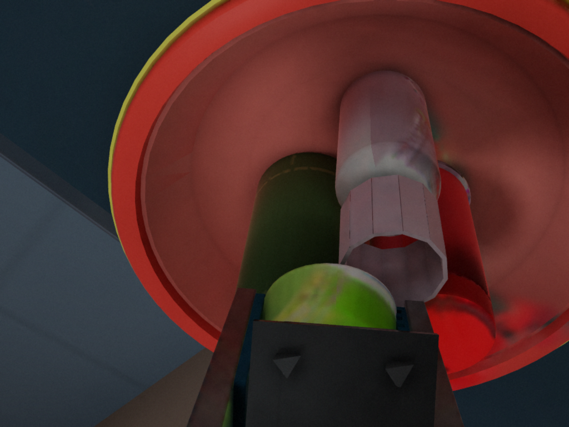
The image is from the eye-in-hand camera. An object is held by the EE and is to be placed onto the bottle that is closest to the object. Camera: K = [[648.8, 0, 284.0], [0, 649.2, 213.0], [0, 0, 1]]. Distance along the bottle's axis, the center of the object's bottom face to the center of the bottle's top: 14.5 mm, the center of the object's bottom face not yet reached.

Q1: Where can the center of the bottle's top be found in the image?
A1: (393, 272)

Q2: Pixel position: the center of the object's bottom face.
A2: (329, 309)

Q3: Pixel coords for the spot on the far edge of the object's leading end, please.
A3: (331, 352)

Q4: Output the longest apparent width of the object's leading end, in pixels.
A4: 133 px

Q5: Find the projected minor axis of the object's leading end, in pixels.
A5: 90 px

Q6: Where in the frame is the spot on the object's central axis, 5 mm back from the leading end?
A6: (328, 322)

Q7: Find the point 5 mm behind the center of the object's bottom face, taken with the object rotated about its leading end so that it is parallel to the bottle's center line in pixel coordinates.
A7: (328, 322)

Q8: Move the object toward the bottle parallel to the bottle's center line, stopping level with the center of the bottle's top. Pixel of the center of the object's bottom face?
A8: (330, 277)

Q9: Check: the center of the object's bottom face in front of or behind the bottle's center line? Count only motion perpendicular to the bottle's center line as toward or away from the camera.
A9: behind

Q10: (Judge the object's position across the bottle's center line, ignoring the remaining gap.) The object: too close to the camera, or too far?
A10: Too far

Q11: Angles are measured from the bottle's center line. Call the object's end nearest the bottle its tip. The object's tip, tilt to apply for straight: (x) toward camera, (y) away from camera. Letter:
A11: y

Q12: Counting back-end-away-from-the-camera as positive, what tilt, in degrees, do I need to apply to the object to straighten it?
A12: -1.6 degrees
